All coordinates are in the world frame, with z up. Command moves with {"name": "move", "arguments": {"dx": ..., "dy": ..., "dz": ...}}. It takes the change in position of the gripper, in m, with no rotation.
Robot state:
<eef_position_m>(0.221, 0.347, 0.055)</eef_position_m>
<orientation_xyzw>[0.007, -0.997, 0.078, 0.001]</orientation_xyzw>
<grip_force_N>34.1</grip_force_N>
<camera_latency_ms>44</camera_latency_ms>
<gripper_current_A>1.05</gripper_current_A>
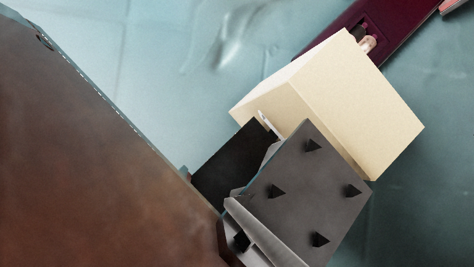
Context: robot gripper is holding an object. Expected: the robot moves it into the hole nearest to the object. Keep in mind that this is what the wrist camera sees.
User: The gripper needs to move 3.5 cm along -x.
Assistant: {"name": "move", "arguments": {"dx": -0.035, "dy": 0.000, "dz": 0.000}}
